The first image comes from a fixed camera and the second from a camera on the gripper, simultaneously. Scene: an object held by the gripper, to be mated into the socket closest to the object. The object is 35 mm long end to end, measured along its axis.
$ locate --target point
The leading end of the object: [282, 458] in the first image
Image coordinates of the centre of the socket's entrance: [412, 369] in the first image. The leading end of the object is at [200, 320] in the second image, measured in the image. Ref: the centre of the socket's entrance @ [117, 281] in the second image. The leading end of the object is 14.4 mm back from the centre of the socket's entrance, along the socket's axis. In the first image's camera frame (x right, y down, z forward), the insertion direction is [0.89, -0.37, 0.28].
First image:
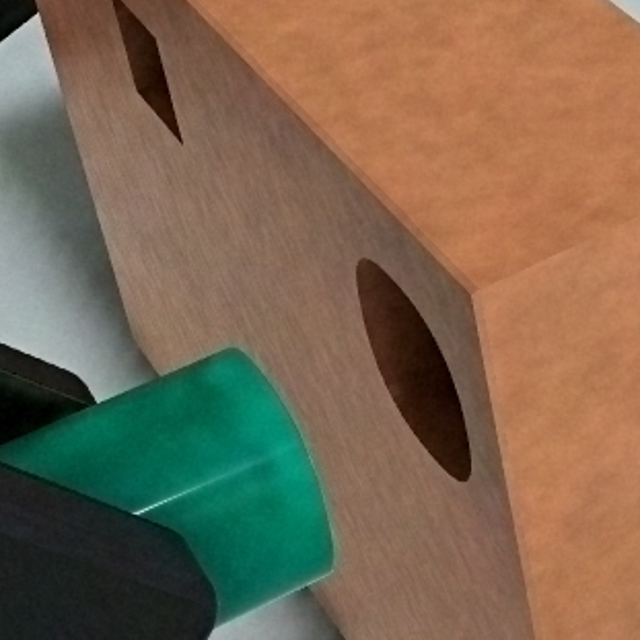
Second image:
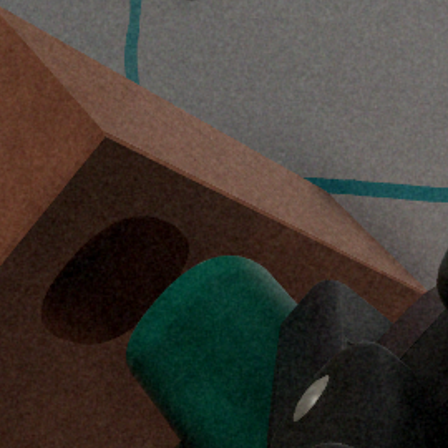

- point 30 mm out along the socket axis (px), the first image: [84, 522]
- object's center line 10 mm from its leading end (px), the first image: [168, 509]
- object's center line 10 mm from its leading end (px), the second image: [249, 380]
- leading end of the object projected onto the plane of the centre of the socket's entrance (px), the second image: [134, 241]
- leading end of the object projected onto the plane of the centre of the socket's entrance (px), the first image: [439, 384]

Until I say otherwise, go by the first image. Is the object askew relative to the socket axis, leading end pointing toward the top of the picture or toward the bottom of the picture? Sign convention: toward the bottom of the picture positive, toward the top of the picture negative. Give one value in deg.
+1

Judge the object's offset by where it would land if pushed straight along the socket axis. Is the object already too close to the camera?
Yes

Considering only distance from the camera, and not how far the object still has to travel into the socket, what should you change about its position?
Move it farther from the camera

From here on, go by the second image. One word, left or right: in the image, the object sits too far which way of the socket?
right
